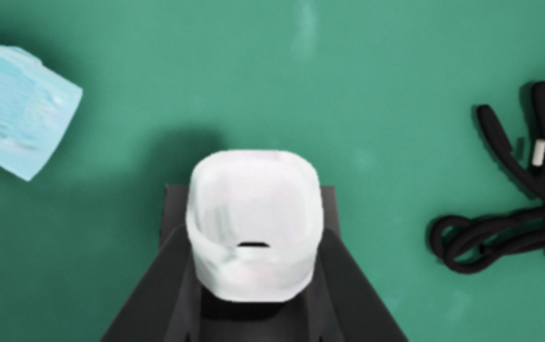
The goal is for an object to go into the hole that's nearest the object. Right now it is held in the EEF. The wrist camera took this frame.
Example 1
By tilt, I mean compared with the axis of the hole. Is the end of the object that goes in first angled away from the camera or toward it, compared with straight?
toward
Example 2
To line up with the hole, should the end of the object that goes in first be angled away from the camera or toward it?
away
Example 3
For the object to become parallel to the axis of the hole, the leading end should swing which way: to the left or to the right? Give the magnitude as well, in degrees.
0°
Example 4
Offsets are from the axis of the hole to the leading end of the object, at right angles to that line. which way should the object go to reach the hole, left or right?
left
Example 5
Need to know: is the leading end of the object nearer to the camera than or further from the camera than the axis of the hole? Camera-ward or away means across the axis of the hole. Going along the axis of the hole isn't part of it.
Nearer
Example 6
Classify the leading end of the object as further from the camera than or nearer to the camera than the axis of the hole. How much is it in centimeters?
0.29 cm nearer
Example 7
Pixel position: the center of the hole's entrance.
(235, 267)
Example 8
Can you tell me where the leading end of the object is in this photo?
(253, 258)
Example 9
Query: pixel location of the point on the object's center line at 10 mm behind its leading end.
(253, 223)
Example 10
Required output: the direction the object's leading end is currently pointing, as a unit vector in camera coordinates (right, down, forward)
[0.05, 0.73, 0.68]
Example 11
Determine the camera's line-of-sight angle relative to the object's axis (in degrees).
33
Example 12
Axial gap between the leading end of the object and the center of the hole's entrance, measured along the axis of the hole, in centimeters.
1.09 cm
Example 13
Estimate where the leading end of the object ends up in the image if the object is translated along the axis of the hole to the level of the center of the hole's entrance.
(253, 281)
